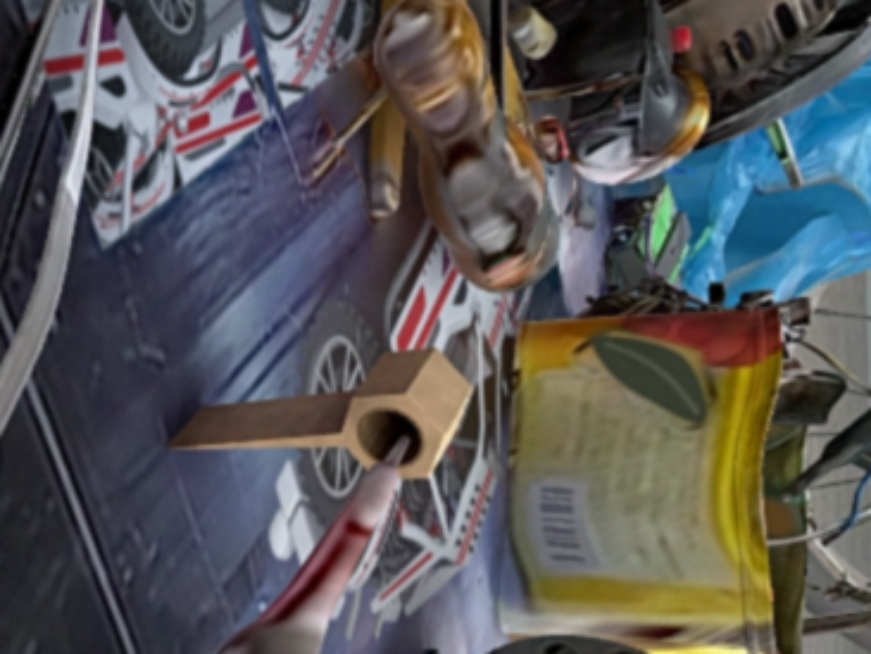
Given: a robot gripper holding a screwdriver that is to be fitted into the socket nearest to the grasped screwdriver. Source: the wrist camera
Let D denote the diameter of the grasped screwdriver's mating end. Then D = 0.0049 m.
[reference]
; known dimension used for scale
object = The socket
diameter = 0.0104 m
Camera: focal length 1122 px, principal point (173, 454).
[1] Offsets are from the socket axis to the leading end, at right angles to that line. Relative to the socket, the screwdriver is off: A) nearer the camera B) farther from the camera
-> A
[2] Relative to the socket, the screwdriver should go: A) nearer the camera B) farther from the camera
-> B
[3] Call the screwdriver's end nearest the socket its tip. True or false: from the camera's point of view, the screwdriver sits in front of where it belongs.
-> True
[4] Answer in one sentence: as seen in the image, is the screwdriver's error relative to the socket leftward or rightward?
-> Its error is rightward.
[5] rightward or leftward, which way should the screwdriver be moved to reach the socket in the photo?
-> leftward
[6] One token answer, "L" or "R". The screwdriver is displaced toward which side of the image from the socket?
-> R
